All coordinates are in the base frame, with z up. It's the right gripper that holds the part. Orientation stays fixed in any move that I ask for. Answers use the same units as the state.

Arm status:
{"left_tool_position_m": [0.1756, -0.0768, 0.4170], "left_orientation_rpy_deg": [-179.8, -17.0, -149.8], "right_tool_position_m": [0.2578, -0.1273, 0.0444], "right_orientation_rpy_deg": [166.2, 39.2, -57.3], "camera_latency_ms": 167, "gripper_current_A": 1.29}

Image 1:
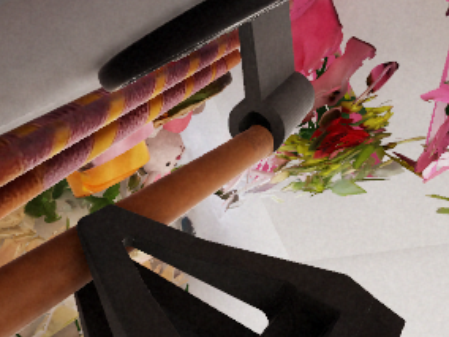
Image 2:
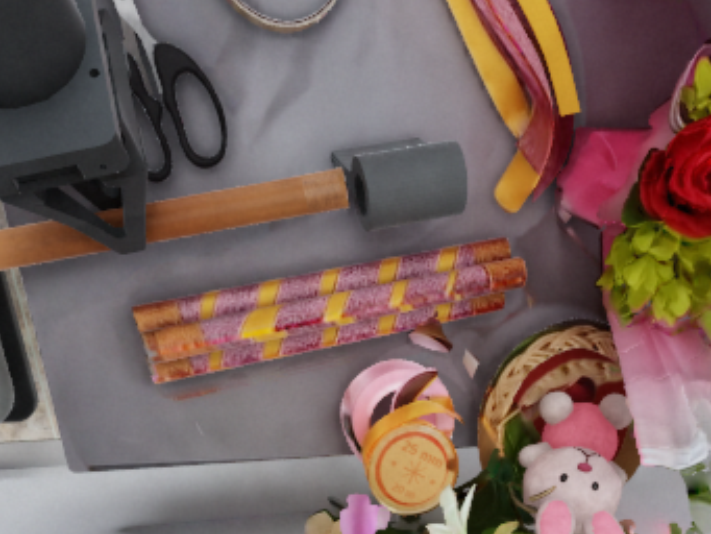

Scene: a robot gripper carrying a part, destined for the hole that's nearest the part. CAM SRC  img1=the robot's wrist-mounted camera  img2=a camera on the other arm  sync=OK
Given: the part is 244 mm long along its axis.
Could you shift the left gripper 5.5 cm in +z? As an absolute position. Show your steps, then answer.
Now at [0.1756, -0.0768, 0.4170]
Move by [0.0000, 0.0000, 0.0550]
x: 0.1756 + 0.0000 = 0.1756
y: -0.0768 + 0.0000 = -0.0768
z: 0.4170 + 0.0550 = 0.4720
So: [0.1756, -0.0768, 0.4720]
